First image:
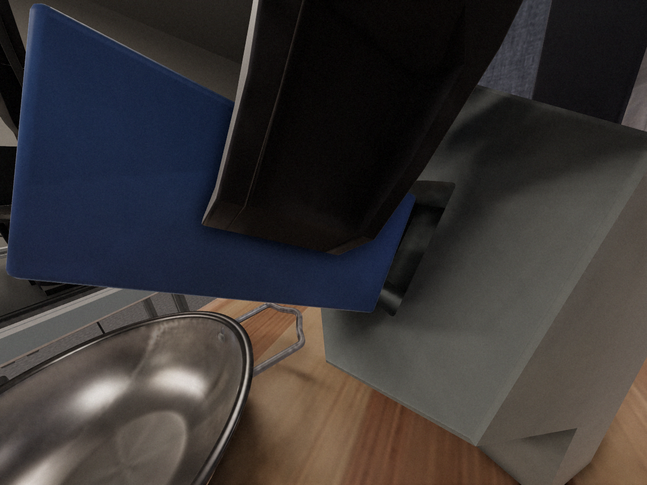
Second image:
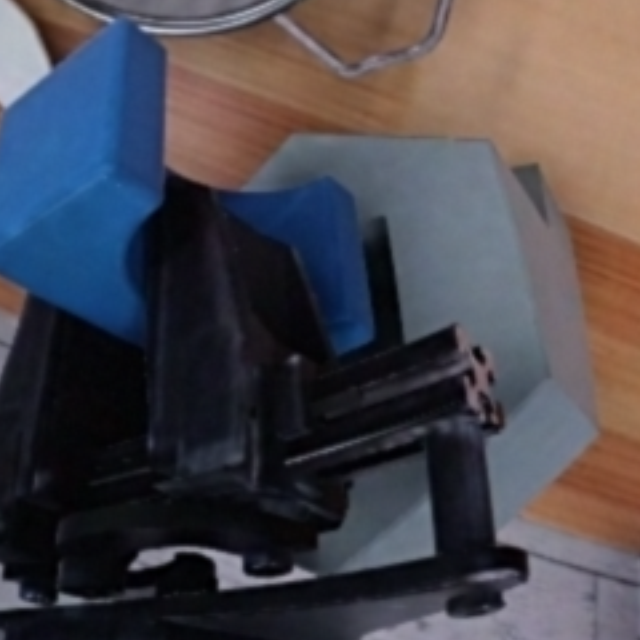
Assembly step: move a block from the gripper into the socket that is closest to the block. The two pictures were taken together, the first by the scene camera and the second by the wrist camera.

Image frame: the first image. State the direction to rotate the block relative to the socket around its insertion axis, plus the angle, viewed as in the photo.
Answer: clockwise, 2°

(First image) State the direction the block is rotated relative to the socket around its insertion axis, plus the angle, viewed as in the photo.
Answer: counterclockwise, 2°

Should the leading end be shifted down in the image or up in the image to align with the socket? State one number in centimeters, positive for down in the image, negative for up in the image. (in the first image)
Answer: -0.4

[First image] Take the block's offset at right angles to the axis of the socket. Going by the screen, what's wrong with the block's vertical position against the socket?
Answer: It's low

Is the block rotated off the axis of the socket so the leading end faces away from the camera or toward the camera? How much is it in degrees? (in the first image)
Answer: away, 4°

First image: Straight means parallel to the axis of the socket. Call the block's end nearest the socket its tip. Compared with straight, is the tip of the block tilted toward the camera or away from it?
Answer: The tip is tilted 4° away from the camera.

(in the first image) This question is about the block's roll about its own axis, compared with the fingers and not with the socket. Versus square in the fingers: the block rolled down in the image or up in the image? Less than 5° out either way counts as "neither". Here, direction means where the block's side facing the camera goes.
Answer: neither

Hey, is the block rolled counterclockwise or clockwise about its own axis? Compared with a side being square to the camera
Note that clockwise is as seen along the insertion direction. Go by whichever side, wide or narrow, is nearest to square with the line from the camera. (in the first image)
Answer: clockwise

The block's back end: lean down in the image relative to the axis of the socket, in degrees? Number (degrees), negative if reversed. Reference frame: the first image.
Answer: 2

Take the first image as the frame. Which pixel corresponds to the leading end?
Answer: (361, 241)

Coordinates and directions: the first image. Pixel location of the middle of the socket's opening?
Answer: (381, 234)

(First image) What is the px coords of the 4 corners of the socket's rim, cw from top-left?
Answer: (373, 179), (459, 181), (393, 318), (337, 264)

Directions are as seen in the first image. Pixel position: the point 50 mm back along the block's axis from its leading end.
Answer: (156, 180)

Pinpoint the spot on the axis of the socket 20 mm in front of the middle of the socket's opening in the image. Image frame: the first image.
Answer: (324, 212)

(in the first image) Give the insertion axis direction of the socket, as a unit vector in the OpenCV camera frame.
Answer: [0.87, 0.28, 0.40]

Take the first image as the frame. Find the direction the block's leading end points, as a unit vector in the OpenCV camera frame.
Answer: [0.86, 0.23, 0.46]

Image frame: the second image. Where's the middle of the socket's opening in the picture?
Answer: (313, 326)

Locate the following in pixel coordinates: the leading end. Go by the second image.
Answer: (298, 296)

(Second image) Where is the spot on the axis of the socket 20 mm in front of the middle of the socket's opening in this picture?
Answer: (254, 285)

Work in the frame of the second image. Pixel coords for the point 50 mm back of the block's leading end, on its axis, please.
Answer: (96, 164)

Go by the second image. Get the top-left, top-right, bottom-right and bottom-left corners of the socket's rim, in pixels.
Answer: (232, 275), (385, 213), (412, 387), (237, 437)

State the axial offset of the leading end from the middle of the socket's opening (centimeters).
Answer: 0.5 cm

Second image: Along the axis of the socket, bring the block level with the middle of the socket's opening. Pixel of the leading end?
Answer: (313, 307)

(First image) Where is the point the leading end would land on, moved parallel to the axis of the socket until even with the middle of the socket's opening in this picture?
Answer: (375, 246)
